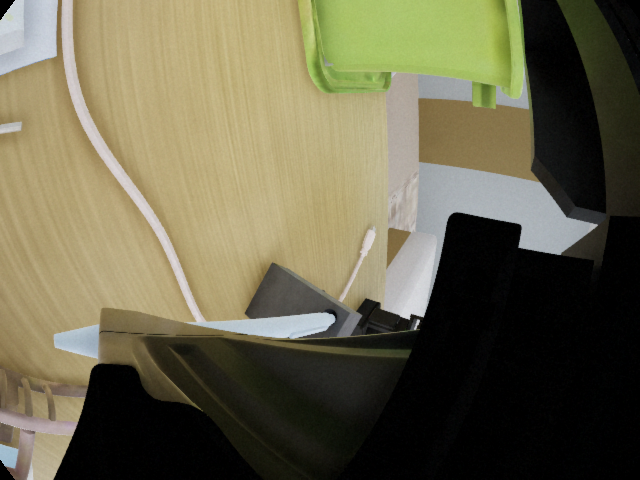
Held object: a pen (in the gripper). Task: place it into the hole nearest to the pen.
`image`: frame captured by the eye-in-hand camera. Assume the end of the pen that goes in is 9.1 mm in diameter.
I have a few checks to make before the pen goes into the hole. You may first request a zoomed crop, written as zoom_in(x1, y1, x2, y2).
zoom_in(280, 270, 380, 370)
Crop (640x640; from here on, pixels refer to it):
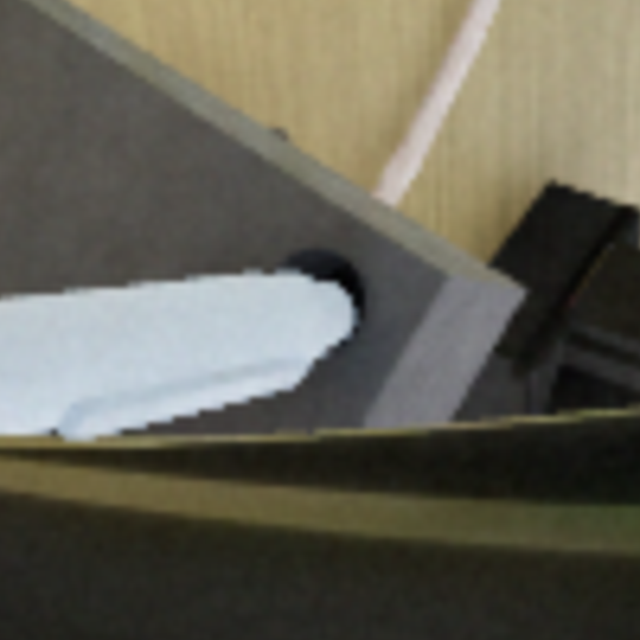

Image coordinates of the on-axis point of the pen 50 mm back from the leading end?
(47, 360)

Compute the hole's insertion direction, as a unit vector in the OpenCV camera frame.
[0.46, 0.31, 0.83]

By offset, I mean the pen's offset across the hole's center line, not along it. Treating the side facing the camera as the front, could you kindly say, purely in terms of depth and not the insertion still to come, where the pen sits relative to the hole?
In front of it

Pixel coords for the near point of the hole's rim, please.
(364, 308)

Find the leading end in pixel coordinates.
(324, 313)

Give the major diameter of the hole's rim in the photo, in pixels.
110 px

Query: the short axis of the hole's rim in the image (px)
99 px

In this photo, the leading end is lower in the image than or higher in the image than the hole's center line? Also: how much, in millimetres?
Lower, 1.0 mm

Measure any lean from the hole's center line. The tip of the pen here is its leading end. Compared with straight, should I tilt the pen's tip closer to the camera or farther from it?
Closer to the camera.

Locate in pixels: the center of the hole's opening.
(313, 302)

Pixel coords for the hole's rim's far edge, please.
(264, 296)

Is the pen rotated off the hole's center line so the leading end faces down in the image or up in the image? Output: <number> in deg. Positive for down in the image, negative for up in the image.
-7

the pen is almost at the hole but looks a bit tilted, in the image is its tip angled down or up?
its tip is angled up.

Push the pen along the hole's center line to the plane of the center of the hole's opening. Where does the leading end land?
(331, 314)

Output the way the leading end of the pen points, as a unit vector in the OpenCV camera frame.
[0.44, 0.19, 0.88]
